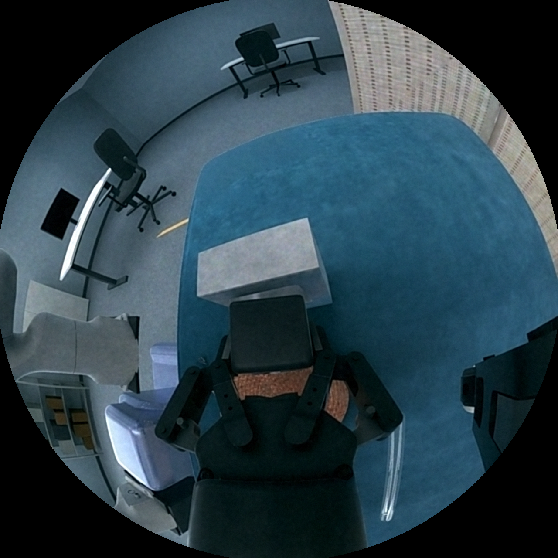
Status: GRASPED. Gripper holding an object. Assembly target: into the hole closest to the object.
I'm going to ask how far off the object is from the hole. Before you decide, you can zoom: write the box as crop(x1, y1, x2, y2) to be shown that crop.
crop(150, 230, 330, 410)
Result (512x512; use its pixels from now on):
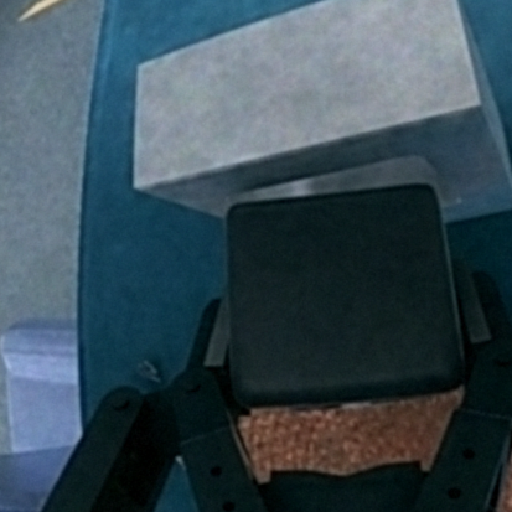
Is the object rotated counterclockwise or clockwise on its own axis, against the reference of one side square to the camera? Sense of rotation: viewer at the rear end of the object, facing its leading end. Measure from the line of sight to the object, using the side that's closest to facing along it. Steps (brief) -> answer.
Across its leading end, its midline runs from [255, 234] to [426, 211]
Square to the camera, that would run from [254, 232] to [426, 214]
So it's rolled about 5° counterclockwise
=> Counterclockwise
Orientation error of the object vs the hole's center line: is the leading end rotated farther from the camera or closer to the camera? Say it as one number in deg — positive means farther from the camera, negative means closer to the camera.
7
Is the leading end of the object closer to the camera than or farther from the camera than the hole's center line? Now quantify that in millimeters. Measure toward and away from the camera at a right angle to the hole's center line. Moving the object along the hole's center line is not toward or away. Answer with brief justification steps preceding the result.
Leading end at [340, 223], hole at [355, 201]
Gap along the axis ≈ 6.5 mm
Pushed straight in, it lands at [338, 203]
Its miss has a component of 0.1 px closer to the camera
Scale that way ≈ 0.75 px/mm
Offset = 0.1 / 0.75 = 0.1 mm
=> 0.1 mm closer
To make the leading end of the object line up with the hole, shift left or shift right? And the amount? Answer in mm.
5.4 mm right
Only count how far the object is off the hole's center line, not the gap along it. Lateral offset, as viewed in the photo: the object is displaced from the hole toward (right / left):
Left
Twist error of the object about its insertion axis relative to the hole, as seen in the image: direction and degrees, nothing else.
clockwise 16°
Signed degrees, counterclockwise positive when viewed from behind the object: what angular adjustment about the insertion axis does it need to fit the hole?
+16
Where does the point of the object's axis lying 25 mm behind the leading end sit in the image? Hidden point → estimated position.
[349, 301]
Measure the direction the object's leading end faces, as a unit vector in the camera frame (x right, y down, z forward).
[-0.12, -0.89, 0.45]
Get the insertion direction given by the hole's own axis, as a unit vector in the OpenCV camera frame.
[-0.12, -0.93, 0.34]
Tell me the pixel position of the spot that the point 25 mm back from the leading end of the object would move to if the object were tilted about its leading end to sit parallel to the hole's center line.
[349, 302]
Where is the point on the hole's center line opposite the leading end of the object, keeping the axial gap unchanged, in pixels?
[357, 221]
